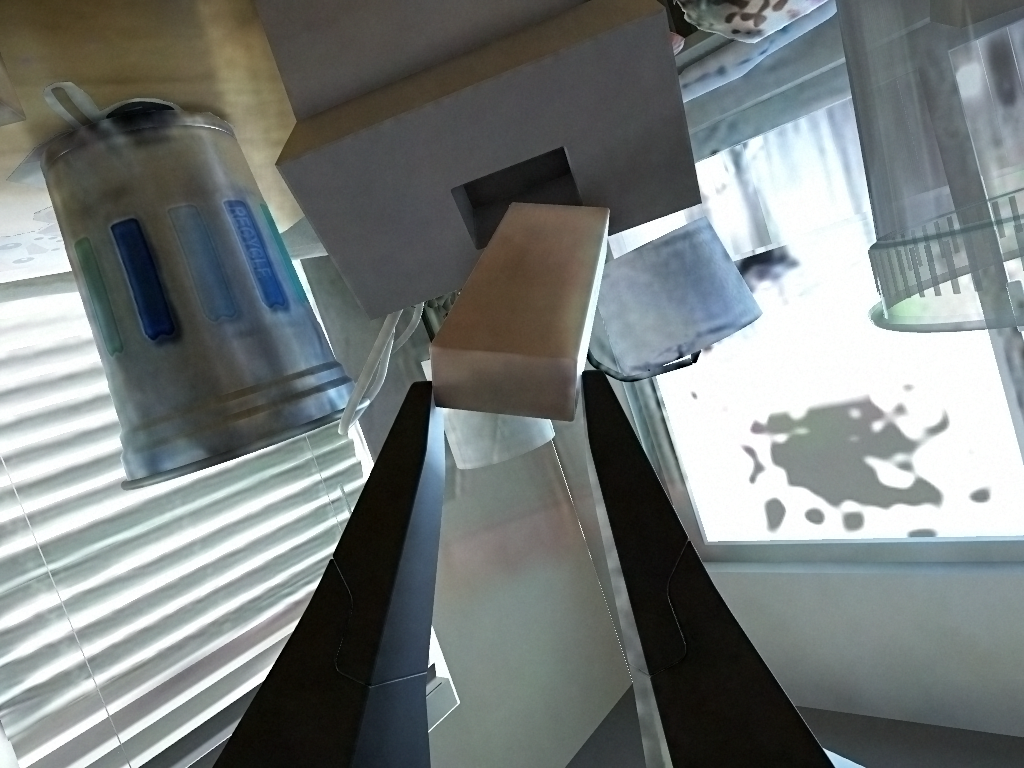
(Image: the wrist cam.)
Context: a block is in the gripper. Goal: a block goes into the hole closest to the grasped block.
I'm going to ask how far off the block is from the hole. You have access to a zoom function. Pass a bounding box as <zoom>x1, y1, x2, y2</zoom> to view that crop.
<zoom>330, 70, 760, 500</zoom>
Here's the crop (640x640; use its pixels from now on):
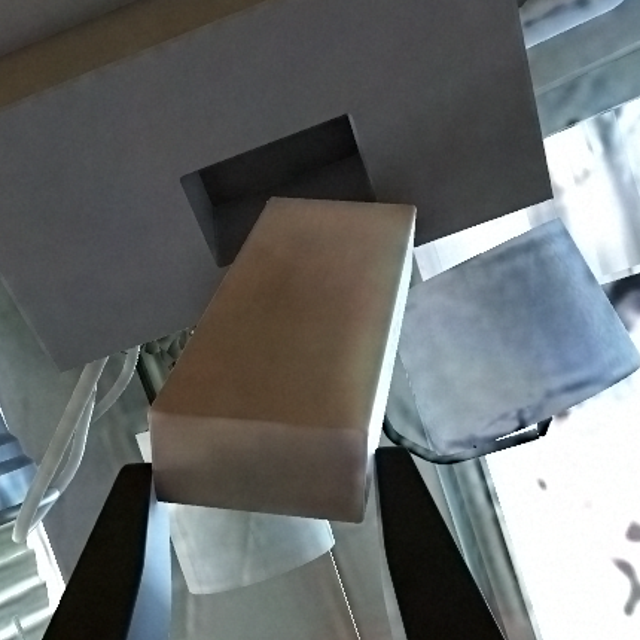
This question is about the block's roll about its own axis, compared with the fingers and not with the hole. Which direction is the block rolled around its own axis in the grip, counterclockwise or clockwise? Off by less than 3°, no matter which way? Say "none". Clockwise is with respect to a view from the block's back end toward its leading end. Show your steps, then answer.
Across its leading end, its midline runs from (269, 231) to (413, 240)
Square in the fingers, that would run from (270, 237) to (414, 234)
So it's rolled about 5° clockwise
Answer: Clockwise
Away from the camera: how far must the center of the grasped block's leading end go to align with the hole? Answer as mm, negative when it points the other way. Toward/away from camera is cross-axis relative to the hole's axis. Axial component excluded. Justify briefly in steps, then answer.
Leading end at (341, 236), hole at (281, 193)
Gap along the axis ≈ 4.4 mm
Pushed straight in, it lands at (337, 225)
Its miss has a component of 45.2 px farther from the camera
Scale that way ≈ 5.16 px/mm
Offset = 45.2 / 5.16 = 8.8 mm
Answer: -8.8
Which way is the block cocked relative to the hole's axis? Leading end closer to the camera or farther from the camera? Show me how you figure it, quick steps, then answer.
Leading end at (341, 236)
50 mm back along its center line: (293, 366)
If it were straight, that would be at (387, 395)
The difference has a component of 43.5 px closer to the camera
At about 5.89 px/mm, that's 43.5 / 5.89 = 7.4 mm
Its back end leans asin(7.4 / 50) = 9° that way, so its leading end points farther from the camera
Answer: Farther
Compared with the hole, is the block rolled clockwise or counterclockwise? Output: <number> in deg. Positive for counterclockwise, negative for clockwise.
-19
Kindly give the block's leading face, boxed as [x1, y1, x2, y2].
[269, 195, 416, 276]
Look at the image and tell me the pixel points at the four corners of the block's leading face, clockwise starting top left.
(269, 195), (416, 204), (411, 276), (270, 266)
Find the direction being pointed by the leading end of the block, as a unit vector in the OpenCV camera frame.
[0.19, -0.55, 0.82]
